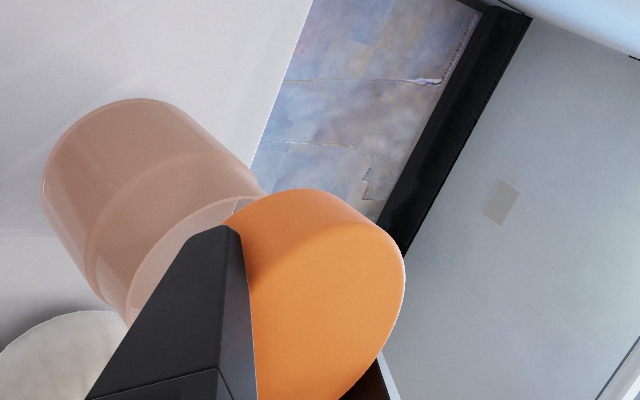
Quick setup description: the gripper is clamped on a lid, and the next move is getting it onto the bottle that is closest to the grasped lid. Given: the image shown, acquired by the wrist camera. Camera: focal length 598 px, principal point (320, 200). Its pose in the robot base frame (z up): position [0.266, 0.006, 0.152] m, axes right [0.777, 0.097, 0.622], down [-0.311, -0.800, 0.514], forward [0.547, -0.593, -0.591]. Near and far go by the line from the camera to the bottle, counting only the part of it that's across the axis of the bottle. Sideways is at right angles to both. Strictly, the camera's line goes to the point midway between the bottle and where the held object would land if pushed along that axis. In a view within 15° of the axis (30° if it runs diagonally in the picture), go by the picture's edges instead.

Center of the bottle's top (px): (217, 277)
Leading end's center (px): (272, 293)
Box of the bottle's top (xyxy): [125, 195, 294, 352]
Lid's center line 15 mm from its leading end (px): (309, 329)
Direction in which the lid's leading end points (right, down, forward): [-0.60, -0.43, 0.67]
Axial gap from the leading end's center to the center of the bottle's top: 15 mm
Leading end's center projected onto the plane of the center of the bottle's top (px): (238, 257)
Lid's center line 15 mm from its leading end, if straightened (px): (310, 333)

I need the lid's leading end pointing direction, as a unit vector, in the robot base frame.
[0.03, -0.11, -0.99]

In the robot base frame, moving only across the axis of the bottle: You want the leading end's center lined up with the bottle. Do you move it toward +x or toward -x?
-x

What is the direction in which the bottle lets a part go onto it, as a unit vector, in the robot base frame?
[0.00, 0.00, -1.00]

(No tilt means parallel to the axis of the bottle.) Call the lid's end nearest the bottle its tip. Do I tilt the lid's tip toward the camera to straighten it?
Yes.

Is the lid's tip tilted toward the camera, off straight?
No.

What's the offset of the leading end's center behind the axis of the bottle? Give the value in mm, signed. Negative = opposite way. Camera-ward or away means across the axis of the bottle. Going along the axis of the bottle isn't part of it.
0
